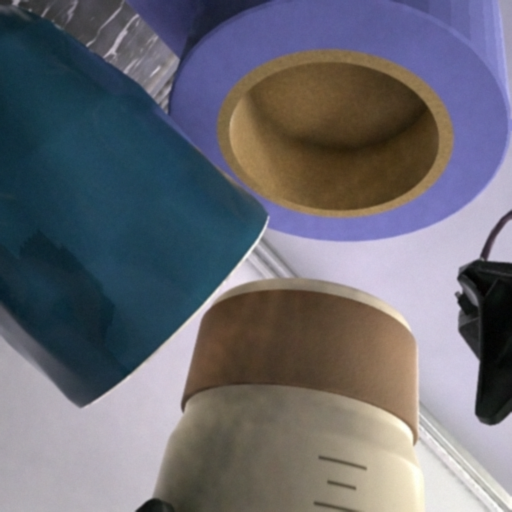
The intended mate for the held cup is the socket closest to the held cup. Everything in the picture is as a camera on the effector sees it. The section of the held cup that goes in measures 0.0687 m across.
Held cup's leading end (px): (308, 327)
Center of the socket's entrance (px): (331, 146)
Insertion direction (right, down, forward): [0.15, -0.83, 0.54]
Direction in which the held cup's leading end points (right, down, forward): [0.15, -0.84, 0.53]
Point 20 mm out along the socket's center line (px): (325, 191)
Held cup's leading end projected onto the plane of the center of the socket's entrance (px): (325, 186)
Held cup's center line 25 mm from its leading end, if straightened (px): (299, 401)
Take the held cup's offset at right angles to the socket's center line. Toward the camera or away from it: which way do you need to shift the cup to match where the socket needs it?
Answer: Toward
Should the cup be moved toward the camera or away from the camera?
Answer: toward the camera
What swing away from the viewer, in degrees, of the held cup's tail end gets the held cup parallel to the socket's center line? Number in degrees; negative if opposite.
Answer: -0.8
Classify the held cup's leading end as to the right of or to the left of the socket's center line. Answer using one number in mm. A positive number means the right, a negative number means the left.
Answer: -0.4
